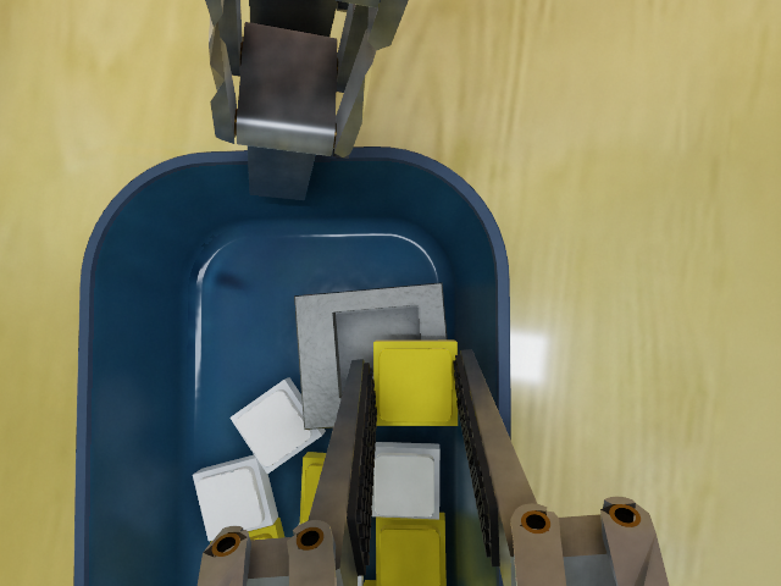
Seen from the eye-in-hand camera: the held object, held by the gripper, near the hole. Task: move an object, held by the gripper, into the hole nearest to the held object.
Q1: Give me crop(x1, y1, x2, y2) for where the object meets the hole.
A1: crop(300, 270, 560, 530)
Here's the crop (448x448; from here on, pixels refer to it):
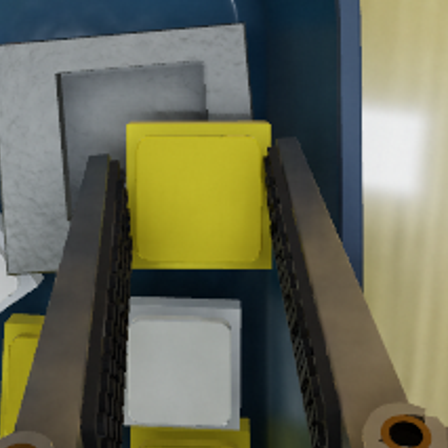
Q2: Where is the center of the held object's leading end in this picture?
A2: (198, 190)
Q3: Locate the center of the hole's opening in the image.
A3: (134, 140)
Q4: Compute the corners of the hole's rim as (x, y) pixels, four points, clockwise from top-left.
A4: (55, 72), (202, 59), (216, 210), (67, 221)
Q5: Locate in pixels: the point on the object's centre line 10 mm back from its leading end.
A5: (198, 196)
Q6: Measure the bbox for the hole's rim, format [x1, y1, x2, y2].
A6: [55, 59, 216, 221]
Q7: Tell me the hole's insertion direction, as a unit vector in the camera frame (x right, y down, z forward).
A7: [0.06, 0.05, 1.00]
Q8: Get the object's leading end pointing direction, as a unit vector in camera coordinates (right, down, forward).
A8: [0.05, 0.04, 1.00]
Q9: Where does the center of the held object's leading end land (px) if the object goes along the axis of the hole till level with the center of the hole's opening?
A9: (199, 183)
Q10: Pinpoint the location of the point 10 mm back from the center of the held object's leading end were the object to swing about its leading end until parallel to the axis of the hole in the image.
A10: (198, 196)
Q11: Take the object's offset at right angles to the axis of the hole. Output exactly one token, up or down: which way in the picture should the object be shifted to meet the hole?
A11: up
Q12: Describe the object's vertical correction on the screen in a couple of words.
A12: Move it up
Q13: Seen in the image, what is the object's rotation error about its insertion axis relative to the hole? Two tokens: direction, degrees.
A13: clockwise 5
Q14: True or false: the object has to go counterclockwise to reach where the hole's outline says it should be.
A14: True.
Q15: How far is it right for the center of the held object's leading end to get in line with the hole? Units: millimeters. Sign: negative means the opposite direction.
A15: -15.6
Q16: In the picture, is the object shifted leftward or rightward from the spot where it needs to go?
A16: It's shifted rightward.
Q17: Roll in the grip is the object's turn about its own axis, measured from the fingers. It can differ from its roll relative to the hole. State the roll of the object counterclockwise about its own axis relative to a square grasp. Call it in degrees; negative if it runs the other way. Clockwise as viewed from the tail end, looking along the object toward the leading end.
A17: -5
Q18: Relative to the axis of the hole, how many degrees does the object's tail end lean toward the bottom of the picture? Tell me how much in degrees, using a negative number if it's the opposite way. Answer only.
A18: 1
